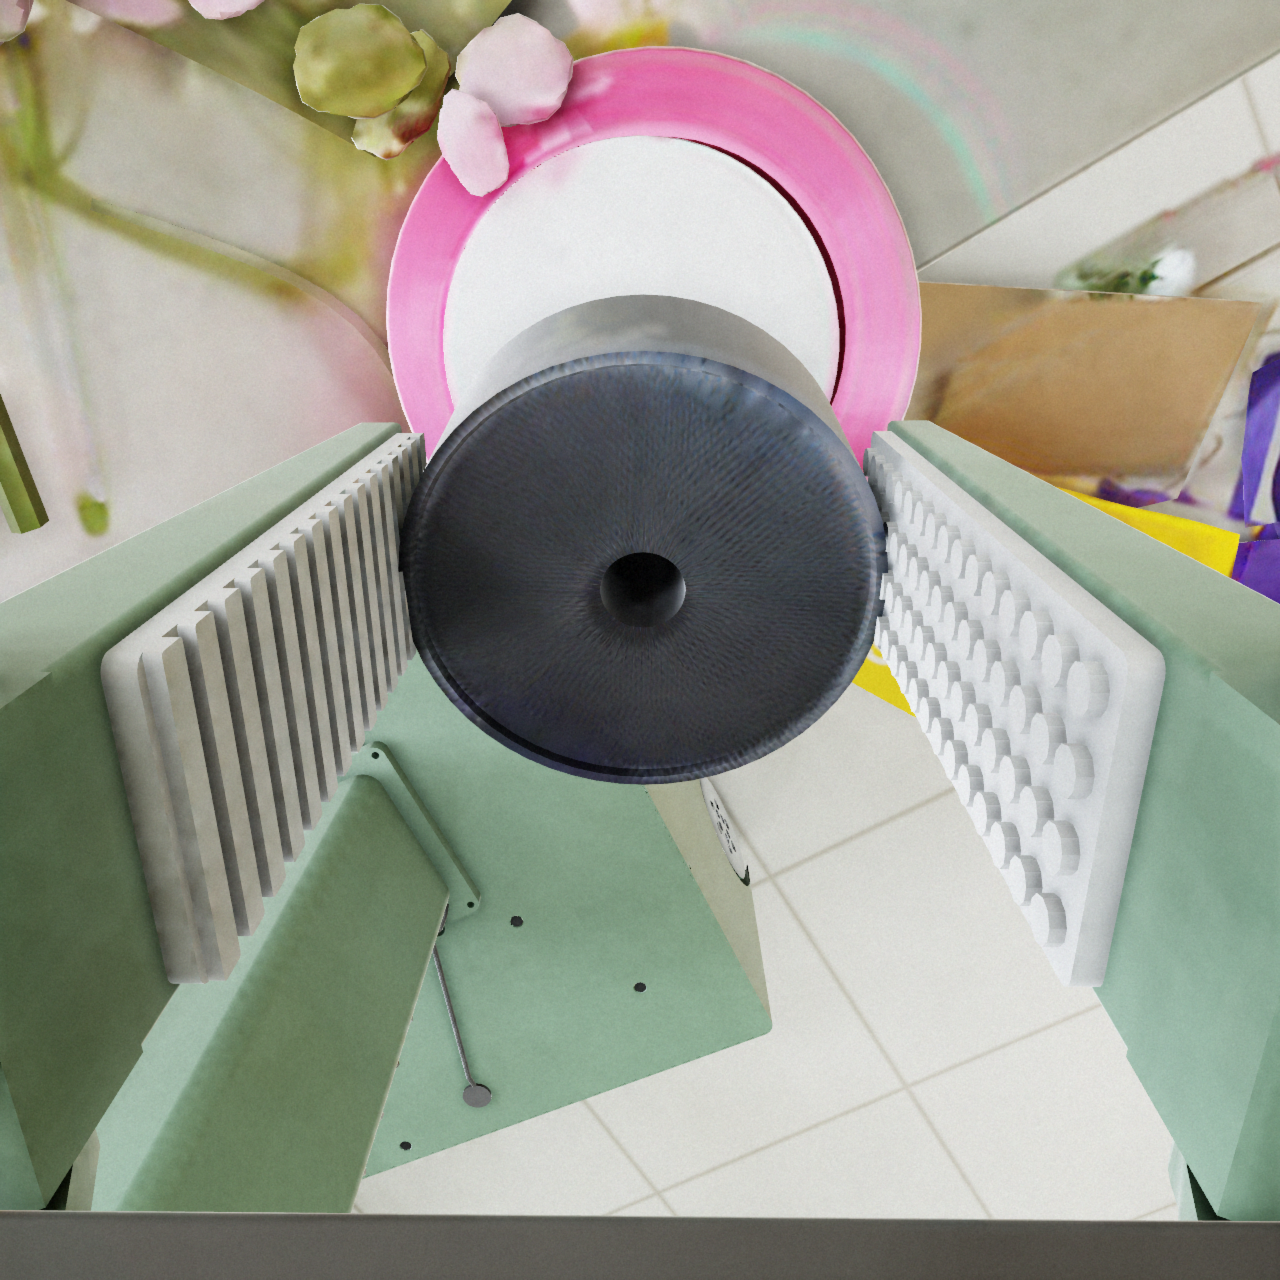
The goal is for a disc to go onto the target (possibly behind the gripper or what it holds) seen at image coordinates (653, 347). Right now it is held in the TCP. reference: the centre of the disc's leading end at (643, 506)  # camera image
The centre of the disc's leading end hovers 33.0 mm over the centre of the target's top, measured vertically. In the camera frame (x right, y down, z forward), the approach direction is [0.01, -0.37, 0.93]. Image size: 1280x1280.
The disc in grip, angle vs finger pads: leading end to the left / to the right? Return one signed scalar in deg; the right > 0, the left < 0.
0
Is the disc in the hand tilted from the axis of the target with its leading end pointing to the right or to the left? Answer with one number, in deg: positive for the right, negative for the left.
0
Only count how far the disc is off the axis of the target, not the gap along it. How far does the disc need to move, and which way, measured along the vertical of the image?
15.9 mm toward the top
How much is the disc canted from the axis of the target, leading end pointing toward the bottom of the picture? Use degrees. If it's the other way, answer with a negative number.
-10
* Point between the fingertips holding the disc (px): (644, 521)
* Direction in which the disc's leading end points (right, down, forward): [0.01, -0.52, 0.86]
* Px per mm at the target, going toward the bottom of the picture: 7.0
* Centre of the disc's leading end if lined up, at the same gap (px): (655, 374)
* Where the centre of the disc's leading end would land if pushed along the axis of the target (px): (644, 454)
